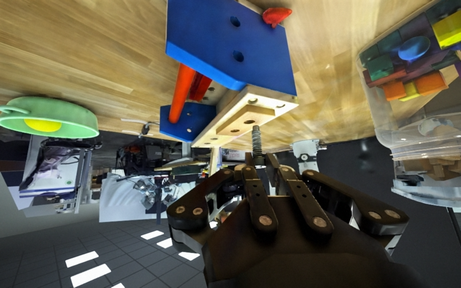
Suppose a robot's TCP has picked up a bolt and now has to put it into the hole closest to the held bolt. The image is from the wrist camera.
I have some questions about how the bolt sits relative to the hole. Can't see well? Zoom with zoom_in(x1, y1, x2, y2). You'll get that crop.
zoom_in(200, 90, 300, 190)
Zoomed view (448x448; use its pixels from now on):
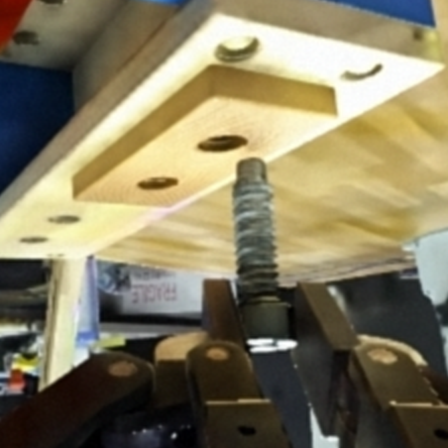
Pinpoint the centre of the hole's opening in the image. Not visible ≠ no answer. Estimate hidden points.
(222, 144)
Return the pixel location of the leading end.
(250, 162)
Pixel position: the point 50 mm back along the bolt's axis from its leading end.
(261, 342)
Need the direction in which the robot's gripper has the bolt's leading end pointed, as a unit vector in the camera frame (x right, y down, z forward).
[-0.01, -0.96, 0.29]
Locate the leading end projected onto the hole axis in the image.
(224, 160)
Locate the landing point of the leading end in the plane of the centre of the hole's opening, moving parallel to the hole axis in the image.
(248, 146)
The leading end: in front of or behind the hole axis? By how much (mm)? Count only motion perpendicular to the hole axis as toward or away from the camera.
behind, 4 mm
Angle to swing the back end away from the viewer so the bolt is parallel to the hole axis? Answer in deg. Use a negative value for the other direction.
5
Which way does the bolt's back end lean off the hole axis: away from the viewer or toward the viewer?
toward
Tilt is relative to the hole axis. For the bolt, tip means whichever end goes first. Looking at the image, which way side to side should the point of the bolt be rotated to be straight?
Left
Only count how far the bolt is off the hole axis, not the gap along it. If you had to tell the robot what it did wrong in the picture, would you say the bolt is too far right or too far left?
I'd say it's too far right.
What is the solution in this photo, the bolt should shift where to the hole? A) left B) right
A
